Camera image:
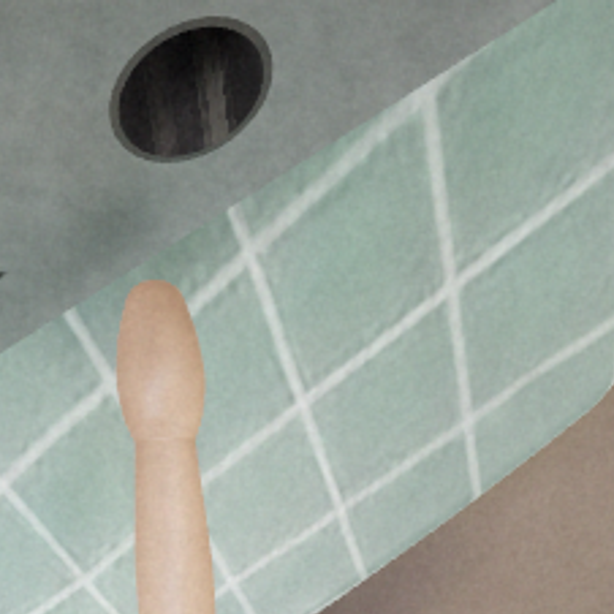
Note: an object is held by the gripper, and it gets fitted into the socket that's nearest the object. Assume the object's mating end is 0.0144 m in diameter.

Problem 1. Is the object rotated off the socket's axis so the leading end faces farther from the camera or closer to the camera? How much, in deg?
5 deg closer
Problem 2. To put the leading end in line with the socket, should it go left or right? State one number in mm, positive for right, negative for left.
+8.5
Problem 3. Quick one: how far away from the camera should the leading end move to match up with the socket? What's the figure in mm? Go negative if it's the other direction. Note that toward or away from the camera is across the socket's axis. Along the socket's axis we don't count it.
-13.1
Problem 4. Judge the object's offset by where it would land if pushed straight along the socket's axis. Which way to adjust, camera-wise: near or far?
Near.
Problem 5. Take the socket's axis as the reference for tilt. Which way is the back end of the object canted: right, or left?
It's canted left.
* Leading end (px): (153,285)
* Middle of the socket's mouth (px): (190,99)
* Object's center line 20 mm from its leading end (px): (165,453)
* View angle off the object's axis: 75 deg
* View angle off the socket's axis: 62 deg
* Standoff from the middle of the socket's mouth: 9.6 mm
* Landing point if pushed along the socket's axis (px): (138,192)
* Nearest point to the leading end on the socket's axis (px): (205,215)
